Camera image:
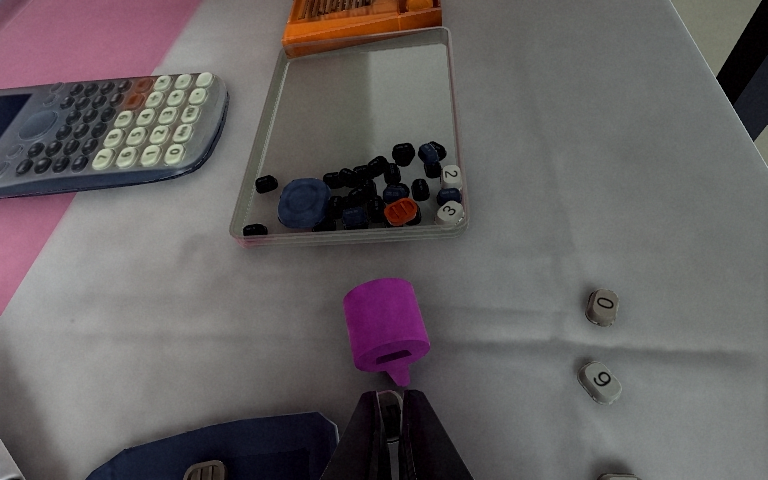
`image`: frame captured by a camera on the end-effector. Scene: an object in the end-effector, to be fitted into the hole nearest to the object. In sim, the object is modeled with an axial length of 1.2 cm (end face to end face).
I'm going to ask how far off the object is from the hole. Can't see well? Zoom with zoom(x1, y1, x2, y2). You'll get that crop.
zoom(300, 320, 440, 460)
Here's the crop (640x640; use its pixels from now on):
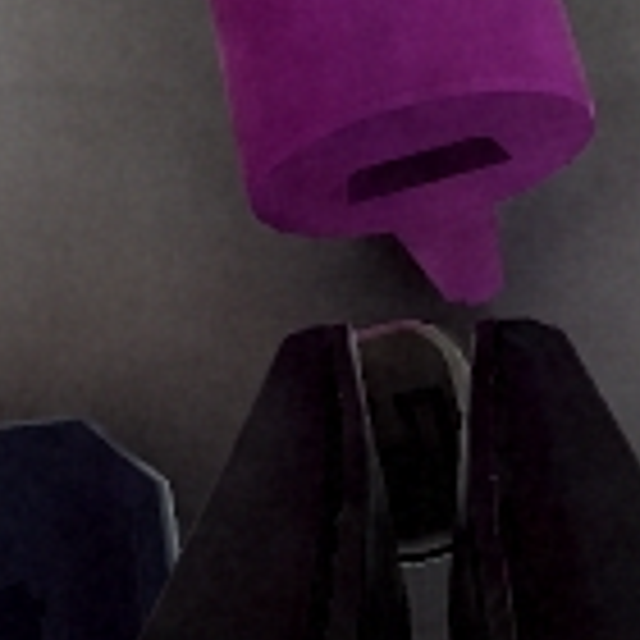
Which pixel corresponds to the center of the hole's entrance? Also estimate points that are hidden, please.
(424, 167)
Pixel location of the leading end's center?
(381, 319)
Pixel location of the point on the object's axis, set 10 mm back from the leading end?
(425, 520)
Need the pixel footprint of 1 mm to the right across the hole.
18.7
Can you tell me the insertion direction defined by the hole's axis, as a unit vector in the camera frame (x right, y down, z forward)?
[-0.22, -0.79, 0.57]
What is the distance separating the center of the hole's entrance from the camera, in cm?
10.6 cm
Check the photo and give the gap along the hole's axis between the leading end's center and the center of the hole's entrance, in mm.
6.2 mm
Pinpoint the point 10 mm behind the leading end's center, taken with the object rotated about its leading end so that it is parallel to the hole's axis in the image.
(425, 519)
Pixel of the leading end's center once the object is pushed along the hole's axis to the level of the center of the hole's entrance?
(356, 206)
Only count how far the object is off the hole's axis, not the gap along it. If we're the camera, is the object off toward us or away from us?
away from us
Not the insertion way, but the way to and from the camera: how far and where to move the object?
3.3 mm closer to the camera
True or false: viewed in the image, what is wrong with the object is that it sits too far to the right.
False
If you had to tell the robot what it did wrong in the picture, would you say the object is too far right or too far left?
I'd say it's too far left.
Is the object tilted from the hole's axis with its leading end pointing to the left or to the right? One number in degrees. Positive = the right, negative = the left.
0
